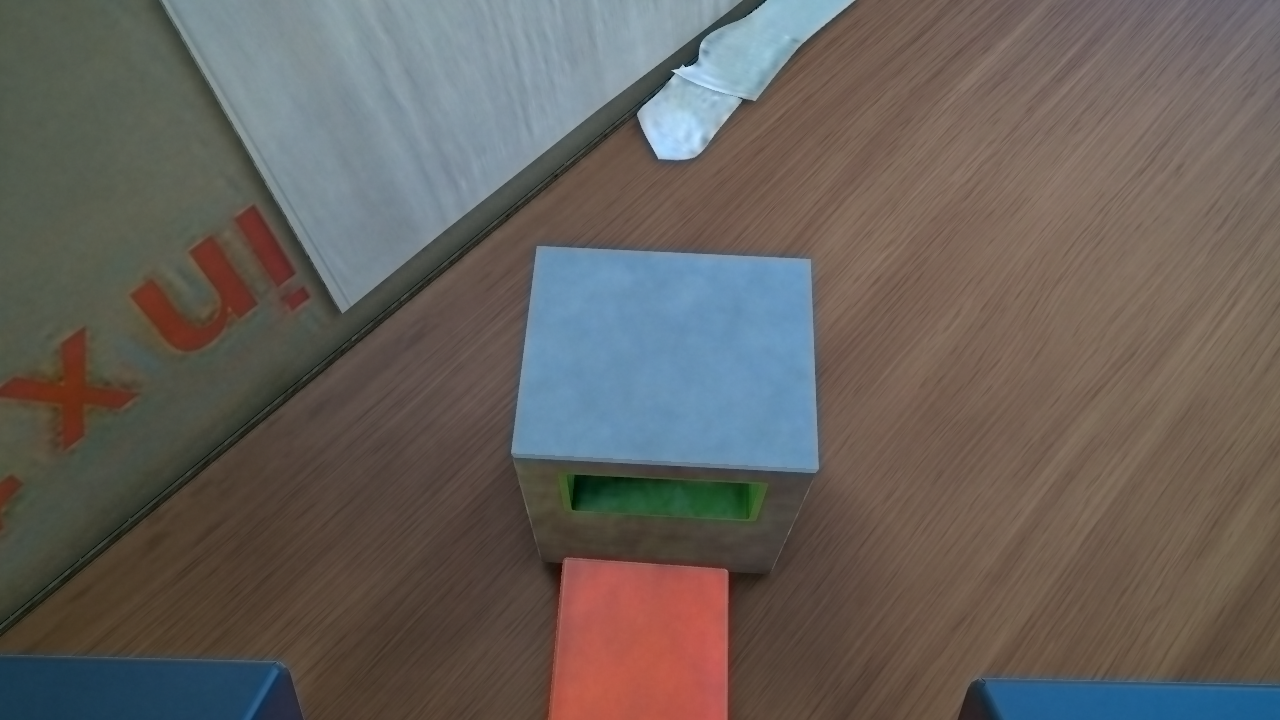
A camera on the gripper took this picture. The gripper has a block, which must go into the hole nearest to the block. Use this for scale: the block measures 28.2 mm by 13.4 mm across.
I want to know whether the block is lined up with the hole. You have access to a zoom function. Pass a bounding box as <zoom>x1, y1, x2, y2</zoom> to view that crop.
<zoom>460, 330, 850, 720</zoom>
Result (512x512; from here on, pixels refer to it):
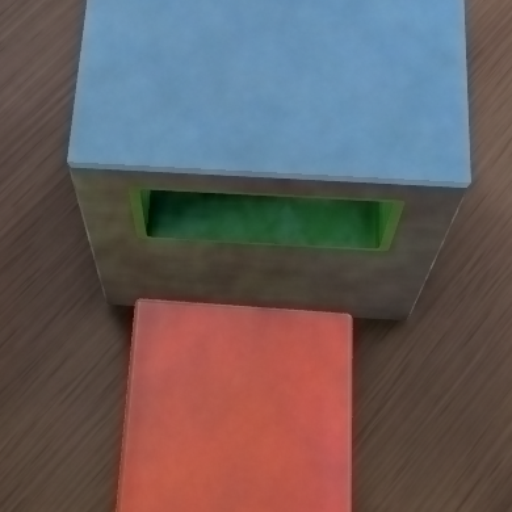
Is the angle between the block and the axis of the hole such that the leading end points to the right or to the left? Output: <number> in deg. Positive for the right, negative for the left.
0
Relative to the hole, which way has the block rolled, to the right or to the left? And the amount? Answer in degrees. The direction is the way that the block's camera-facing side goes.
4° right
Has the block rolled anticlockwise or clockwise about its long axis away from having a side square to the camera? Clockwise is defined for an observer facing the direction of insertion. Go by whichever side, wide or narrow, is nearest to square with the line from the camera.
Clockwise
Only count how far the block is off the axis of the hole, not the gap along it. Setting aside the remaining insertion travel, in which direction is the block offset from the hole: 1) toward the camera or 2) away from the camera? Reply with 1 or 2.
2
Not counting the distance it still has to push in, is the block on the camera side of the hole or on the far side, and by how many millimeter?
On the far side, 3 mm.
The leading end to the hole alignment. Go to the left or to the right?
Right
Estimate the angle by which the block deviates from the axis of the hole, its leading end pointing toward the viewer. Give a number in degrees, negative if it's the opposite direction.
-1
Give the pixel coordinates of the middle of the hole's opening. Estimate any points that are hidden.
[264, 220]
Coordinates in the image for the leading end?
[240, 320]
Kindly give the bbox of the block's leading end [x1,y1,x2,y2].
[135, 297, 353, 341]
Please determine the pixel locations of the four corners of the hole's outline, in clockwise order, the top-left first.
[139, 189], [394, 202], [378, 249], [146, 236]
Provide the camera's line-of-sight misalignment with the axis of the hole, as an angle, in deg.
70
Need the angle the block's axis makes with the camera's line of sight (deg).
73
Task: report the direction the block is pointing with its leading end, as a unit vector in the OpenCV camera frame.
[0.05, -0.87, 0.49]
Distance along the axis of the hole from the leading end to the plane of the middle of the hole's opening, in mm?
13 mm
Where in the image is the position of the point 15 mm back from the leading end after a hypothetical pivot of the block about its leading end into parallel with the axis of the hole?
[234, 435]
